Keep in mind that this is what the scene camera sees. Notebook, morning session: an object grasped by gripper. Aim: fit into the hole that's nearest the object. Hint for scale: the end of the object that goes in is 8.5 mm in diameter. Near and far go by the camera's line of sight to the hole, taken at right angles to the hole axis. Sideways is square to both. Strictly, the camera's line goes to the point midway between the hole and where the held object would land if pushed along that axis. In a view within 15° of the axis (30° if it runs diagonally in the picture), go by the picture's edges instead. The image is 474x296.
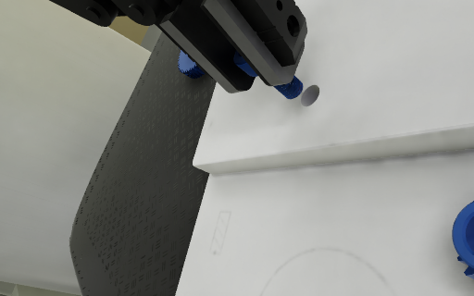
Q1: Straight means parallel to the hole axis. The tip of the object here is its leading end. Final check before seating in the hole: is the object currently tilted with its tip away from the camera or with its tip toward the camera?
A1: It is tilted with its tip 6° away from the camera.
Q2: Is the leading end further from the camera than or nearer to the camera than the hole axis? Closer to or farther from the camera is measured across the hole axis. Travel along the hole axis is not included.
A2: Further
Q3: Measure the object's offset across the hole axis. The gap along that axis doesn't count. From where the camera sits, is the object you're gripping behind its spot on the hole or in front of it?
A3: Behind
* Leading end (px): (294,90)
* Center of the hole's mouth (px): (309,95)
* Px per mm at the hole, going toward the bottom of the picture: 2.7
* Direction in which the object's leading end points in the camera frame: [0.67, 0.40, 0.63]
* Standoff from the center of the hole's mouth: 4.3 mm
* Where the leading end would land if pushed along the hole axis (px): (302,95)
